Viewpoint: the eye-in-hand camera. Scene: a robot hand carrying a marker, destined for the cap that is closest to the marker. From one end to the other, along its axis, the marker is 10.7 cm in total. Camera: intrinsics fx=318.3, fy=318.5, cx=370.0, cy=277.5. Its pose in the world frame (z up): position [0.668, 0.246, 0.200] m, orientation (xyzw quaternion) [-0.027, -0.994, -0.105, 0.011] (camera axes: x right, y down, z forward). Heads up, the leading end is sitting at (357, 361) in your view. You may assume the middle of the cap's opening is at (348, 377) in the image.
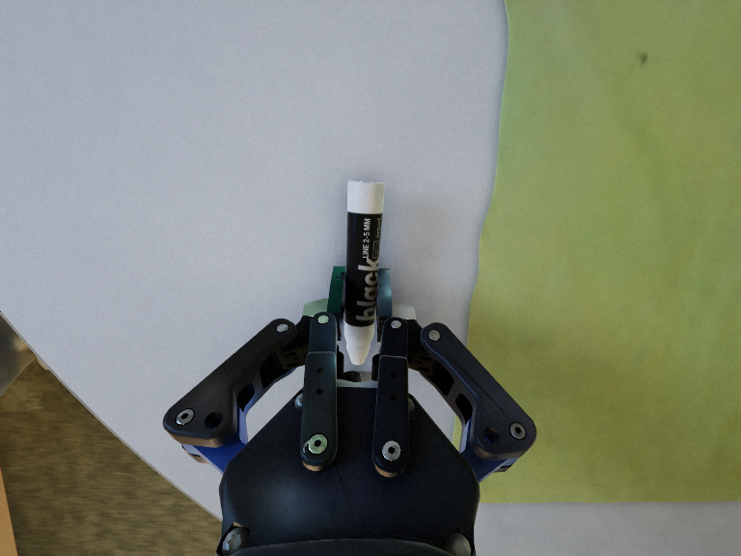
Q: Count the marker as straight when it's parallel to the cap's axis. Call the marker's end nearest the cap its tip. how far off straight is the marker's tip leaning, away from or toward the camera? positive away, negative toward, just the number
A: +9°
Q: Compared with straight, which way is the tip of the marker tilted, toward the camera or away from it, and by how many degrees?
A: Away from the camera, 9°
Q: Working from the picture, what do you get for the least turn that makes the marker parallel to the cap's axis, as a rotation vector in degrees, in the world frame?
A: [7, 1, 14]
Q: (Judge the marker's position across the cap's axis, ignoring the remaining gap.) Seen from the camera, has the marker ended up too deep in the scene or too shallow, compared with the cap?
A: Too shallow
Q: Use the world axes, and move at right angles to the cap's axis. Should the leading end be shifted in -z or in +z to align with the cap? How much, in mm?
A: -z, 6 mm
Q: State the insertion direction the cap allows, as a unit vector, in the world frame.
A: [-0.14, 0.99, 0.01]
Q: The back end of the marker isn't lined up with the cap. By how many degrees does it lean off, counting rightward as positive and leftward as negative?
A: +13°
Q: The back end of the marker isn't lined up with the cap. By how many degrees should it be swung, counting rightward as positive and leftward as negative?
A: -13°
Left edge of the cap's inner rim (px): (337, 379)
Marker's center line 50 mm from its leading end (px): (361, 286)
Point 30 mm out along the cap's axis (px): (338, 334)
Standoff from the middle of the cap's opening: 12 mm
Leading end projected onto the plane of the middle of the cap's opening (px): (361, 379)
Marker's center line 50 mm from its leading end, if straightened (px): (340, 284)
